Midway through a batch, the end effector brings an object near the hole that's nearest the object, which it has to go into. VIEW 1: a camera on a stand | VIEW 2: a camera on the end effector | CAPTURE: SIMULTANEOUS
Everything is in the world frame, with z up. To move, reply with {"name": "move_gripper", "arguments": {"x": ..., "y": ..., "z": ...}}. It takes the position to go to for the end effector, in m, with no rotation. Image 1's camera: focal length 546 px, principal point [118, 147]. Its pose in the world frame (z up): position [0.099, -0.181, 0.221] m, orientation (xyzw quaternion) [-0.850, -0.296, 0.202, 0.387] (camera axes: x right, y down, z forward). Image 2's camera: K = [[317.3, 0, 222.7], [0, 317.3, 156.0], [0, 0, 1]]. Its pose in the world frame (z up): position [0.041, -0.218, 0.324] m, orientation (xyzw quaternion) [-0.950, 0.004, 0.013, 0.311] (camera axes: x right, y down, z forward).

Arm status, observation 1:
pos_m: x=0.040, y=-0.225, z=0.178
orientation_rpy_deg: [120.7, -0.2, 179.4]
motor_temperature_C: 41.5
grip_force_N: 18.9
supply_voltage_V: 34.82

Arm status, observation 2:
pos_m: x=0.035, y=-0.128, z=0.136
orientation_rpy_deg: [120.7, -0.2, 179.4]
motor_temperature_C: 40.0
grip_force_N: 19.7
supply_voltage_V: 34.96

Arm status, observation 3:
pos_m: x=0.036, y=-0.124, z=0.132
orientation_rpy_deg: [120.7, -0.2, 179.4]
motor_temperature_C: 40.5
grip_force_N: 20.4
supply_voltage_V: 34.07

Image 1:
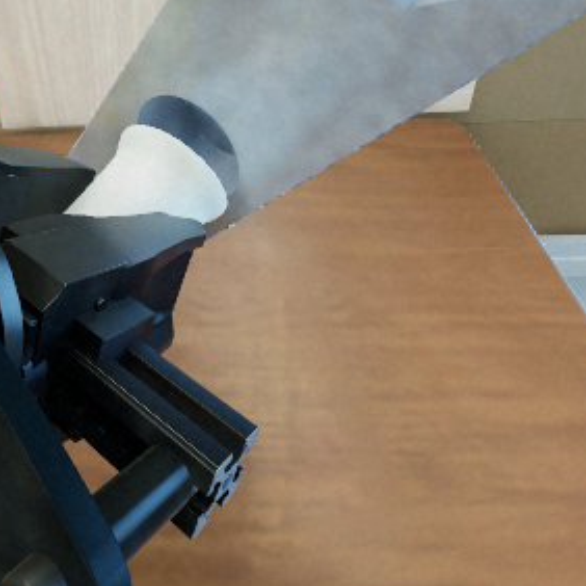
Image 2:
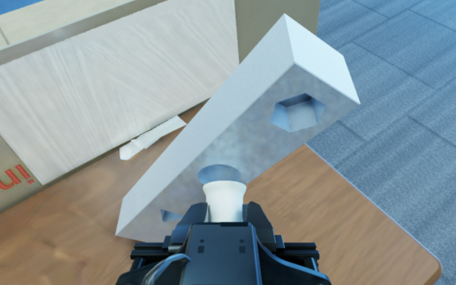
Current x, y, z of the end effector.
x=0.036, y=-0.124, z=0.132
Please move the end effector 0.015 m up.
{"name": "move_gripper", "arguments": {"x": 0.036, "y": -0.124, "z": 0.147}}
